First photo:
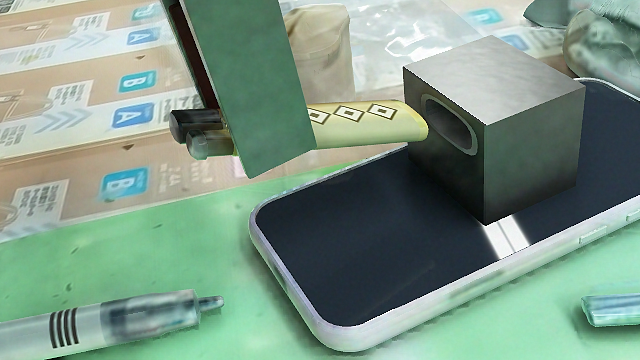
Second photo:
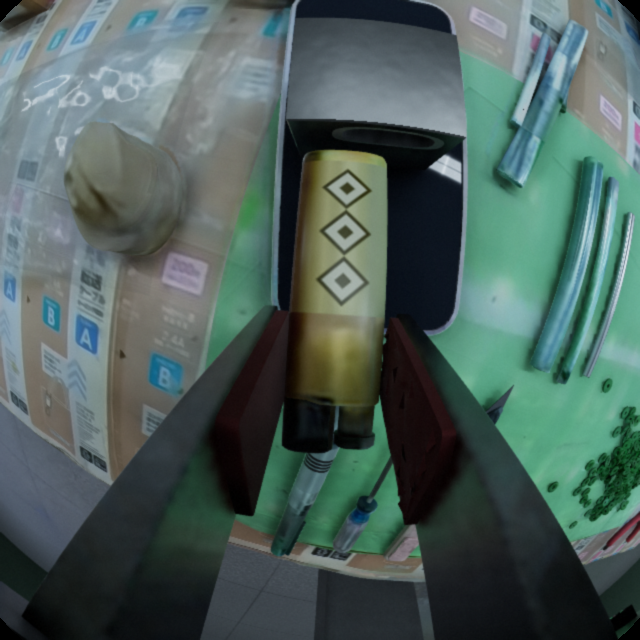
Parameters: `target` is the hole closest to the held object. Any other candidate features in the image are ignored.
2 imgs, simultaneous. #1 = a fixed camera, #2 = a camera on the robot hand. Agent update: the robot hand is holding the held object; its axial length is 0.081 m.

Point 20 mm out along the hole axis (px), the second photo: (387, 203)
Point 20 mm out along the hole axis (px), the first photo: (395, 143)
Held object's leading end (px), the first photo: (410, 119)
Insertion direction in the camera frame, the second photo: [0.05, -0.97, -0.24]
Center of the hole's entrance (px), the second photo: (388, 138)
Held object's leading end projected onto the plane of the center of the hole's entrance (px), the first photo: (427, 112)
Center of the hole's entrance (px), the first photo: (447, 123)
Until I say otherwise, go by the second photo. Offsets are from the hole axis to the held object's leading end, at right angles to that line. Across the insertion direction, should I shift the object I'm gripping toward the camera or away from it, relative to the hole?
I should shift it toward the camera.
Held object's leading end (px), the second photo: (345, 157)
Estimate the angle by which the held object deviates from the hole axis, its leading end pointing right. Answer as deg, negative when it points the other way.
-1
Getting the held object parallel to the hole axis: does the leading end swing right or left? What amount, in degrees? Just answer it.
1° right
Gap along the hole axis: 7 mm
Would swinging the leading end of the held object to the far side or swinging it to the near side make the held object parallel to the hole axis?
Near side
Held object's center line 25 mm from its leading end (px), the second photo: (341, 235)
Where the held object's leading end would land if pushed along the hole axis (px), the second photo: (345, 136)
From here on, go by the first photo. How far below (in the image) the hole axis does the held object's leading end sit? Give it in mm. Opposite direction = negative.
-6
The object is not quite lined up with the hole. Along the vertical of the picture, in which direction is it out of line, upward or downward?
Upward
